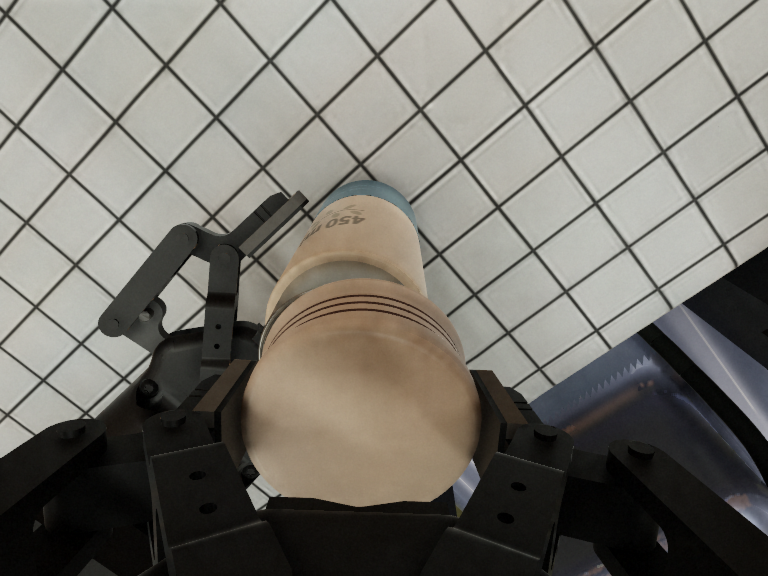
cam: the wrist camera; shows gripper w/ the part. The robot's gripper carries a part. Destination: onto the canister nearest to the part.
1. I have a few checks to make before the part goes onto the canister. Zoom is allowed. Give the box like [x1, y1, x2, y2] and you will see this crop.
[200, 140, 570, 510]
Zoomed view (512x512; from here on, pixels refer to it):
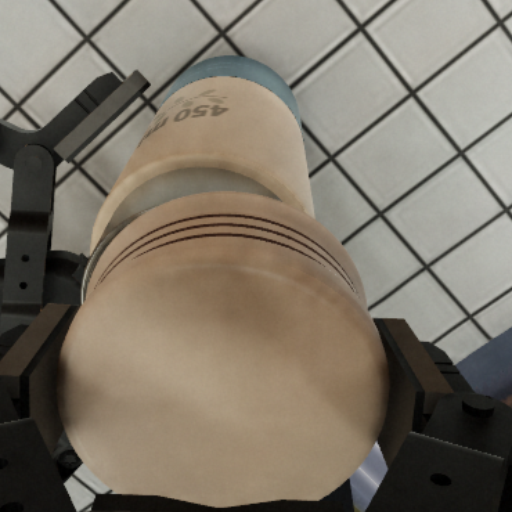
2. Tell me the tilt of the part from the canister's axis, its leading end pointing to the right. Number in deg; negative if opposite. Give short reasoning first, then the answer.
Leading end at [226, 320]
30 mm back along its center line: [223, 404]
If it were straight, that would be at [217, 404]
The difference has a component of 5.6 px to the right
At about 5.22 px/mm, that's 5.6 / 5.22 = 1.1 mm
Its rear end leans asin(1.1 / 30) = 2° that way, so its leading end points to the left
Answer: -2
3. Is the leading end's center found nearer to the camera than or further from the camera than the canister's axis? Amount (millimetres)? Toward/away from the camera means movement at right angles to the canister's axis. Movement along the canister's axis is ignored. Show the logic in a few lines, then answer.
Leading end at [226, 320], canister at [195, 309]
Gap along the axis ≈ 8.3 mm
Pushed straight on, it lands at [228, 302]
Its miss has a component of 12.2 px nearer to the camera
Scale that way ≈ 3.56 px/mm
Offset = 12.2 / 3.56 = 3.4 mm
Answer: Nearer, 3.4 mm
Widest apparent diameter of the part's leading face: 280 px
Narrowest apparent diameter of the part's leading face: 240 px
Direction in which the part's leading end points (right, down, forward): [-0.02, -0.38, 0.92]
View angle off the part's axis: 32°
